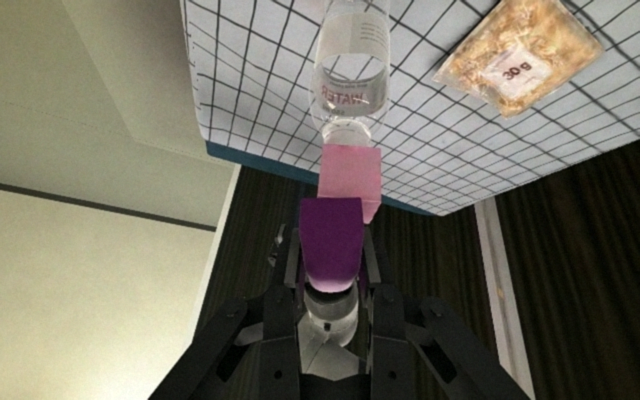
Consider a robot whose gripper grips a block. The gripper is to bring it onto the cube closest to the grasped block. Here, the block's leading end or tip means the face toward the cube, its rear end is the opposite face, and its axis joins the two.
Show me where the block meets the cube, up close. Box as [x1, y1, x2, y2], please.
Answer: [260, 150, 400, 290]
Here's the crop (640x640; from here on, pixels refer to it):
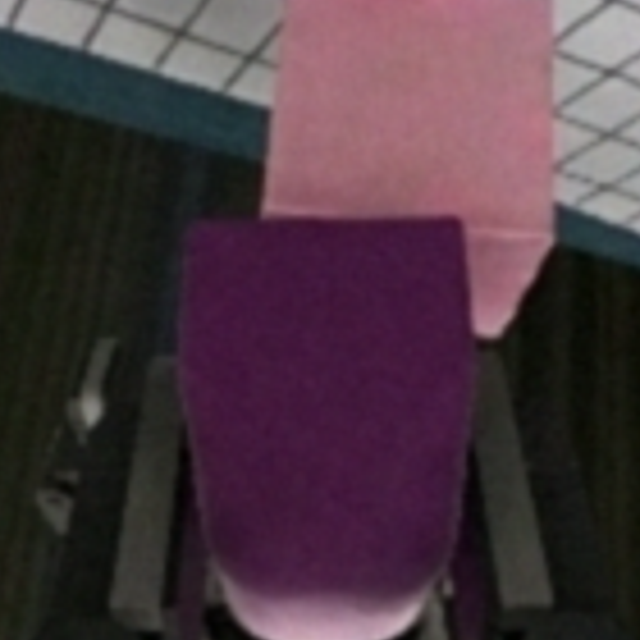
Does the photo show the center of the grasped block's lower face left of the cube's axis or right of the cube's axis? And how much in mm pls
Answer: left, 8.3 mm
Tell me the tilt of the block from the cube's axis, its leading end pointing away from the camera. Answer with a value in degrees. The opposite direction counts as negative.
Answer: +4
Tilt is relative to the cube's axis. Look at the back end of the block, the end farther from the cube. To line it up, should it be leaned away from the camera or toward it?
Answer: Away
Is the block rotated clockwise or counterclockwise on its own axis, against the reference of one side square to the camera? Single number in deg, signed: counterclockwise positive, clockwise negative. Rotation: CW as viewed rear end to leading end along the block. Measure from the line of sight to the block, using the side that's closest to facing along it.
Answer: -1
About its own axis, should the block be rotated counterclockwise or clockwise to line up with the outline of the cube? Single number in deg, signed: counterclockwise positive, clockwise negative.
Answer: -1
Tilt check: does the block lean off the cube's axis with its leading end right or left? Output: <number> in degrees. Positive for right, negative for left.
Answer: -7
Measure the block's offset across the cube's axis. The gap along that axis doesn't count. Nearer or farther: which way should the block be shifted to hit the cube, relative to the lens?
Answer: Nearer
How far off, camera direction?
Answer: 8.1 mm too far from the camera.
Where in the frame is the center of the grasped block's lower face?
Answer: (324, 329)
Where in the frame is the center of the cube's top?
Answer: (393, 283)
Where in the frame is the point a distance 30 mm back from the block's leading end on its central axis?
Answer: (330, 559)
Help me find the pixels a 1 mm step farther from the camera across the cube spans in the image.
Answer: 2.9
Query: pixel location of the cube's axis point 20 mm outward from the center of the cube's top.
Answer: (381, 438)
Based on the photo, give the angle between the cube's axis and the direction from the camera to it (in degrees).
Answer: 68°
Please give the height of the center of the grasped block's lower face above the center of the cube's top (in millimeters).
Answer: 4.2 mm
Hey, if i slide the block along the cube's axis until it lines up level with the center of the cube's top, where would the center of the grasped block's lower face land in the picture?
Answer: (327, 300)
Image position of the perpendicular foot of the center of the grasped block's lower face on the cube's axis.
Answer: (391, 314)
